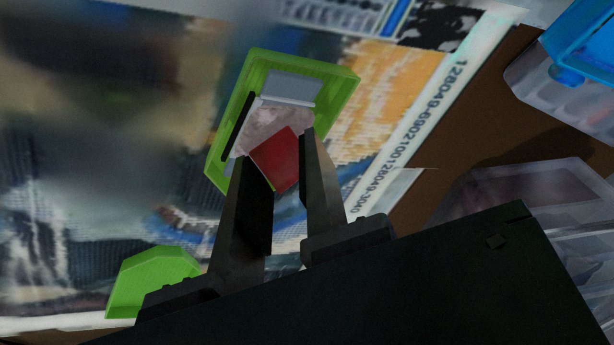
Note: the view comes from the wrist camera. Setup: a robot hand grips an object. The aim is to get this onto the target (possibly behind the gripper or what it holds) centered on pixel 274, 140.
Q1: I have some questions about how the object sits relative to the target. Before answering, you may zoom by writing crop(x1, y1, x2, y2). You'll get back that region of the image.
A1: crop(220, 90, 360, 230)
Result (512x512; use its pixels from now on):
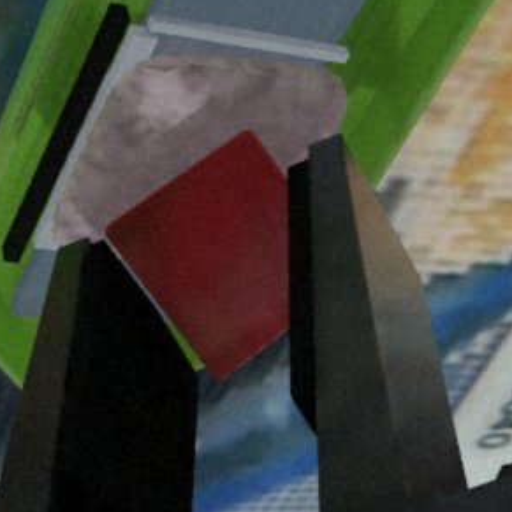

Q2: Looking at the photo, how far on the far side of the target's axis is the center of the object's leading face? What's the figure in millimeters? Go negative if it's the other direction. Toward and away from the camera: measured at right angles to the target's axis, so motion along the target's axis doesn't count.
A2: 0.7

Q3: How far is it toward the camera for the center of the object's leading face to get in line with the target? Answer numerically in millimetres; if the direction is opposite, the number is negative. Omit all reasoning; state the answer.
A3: 0.7

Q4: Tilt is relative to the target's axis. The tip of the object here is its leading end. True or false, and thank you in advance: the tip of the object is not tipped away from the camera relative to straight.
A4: False
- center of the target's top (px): (200, 184)
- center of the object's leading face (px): (234, 254)
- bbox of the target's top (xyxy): [51, 75, 356, 276]
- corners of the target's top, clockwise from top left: (138, 75), (356, 109), (253, 276), (51, 256)
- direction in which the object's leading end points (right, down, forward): [0.10, -0.40, 0.91]
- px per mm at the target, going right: 8.1
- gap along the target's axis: 11.4 mm
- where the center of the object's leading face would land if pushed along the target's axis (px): (216, 184)
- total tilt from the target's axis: 35.0°
